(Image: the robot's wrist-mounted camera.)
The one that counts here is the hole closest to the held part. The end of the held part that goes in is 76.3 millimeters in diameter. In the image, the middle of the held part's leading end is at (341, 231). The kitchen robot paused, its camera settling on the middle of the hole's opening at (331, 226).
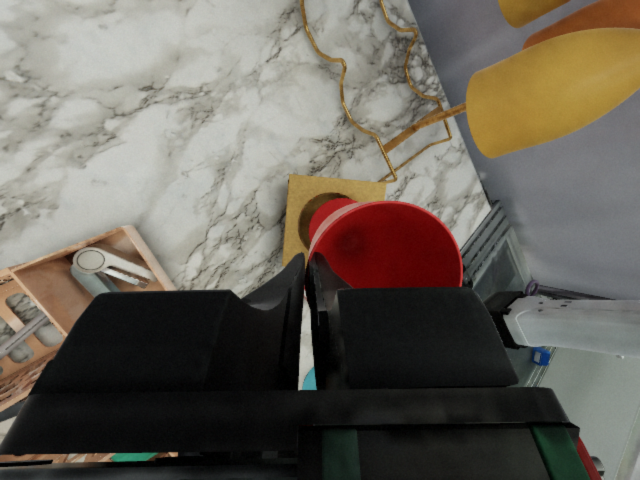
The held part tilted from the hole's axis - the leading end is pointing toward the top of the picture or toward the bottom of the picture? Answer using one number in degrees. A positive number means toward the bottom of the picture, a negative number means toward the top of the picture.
-5
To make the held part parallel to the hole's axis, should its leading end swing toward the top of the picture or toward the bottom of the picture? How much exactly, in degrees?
5 degrees down
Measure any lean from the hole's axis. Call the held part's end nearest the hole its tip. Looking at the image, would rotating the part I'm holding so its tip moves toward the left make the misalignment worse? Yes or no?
Yes
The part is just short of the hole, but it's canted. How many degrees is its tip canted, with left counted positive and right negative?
+5°
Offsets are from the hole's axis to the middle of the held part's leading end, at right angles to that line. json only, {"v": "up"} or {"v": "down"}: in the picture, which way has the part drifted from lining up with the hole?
{"v": "down"}
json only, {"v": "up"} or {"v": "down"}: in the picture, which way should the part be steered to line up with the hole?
{"v": "up"}
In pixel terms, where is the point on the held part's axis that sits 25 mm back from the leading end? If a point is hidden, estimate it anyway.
(344, 235)
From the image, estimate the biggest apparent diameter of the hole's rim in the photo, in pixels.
67
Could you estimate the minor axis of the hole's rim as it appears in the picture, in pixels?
67
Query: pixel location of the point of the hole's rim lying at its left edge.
(297, 226)
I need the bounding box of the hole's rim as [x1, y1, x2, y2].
[297, 192, 364, 259]
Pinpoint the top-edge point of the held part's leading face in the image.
(342, 198)
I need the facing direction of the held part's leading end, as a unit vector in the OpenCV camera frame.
[-0.06, -0.19, 0.98]
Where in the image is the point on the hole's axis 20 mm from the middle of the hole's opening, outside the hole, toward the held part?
(331, 227)
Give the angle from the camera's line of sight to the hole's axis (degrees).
3
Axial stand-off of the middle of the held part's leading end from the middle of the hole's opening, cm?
Can't tell exactly from nearly end-on: probably 0.10 to 3.30 cm. A look from the side would help.
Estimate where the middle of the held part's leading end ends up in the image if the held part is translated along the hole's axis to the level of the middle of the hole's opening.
(341, 230)
